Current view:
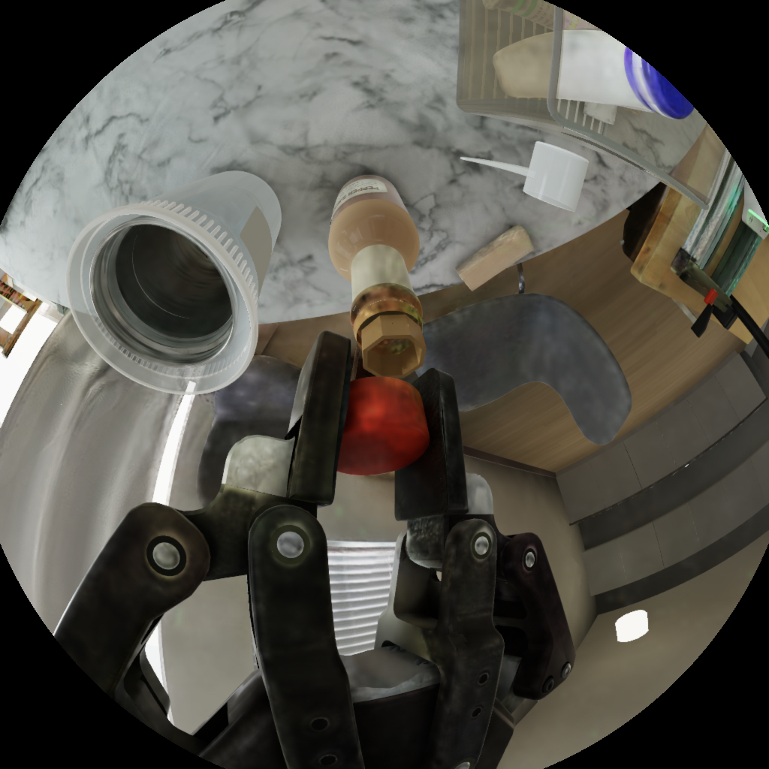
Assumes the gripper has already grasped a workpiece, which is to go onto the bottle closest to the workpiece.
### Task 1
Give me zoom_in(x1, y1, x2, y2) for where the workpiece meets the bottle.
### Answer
zoom_in(290, 290, 500, 500)
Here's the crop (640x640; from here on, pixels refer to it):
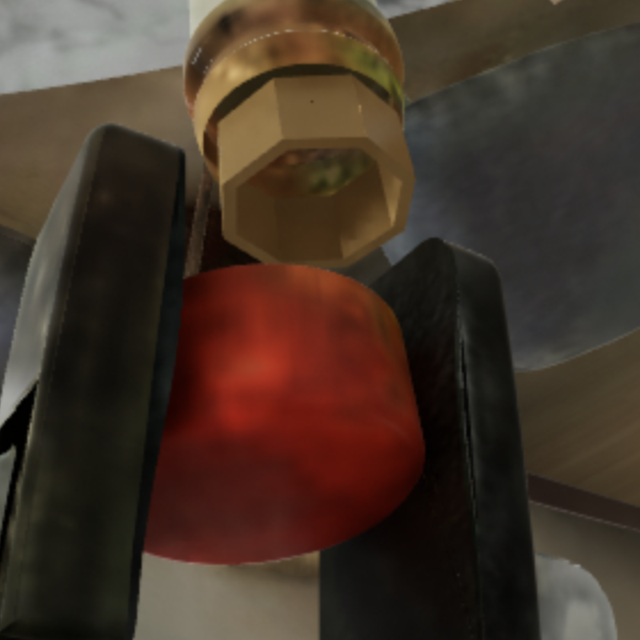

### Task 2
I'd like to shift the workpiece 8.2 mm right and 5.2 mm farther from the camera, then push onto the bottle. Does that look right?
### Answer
No. Tilt the workpiece's back end 3° left and 7° farther from the camera, pivoting on its leading end. Then make that move, and push it straight on.

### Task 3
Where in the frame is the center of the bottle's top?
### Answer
(318, 208)

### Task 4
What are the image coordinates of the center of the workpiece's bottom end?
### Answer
(249, 365)

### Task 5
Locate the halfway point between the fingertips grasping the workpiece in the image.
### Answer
(265, 244)

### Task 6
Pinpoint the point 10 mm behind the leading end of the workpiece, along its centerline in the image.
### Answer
(263, 463)

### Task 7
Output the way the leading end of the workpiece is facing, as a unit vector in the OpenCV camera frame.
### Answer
[-0.14, -0.70, 0.70]

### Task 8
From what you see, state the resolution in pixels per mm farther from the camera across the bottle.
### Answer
6.5

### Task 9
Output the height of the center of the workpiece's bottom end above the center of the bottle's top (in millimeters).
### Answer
21.4 mm

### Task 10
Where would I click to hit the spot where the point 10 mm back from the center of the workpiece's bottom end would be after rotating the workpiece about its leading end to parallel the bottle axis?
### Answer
(259, 471)

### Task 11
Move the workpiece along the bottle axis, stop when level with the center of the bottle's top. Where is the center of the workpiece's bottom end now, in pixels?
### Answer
(233, 183)
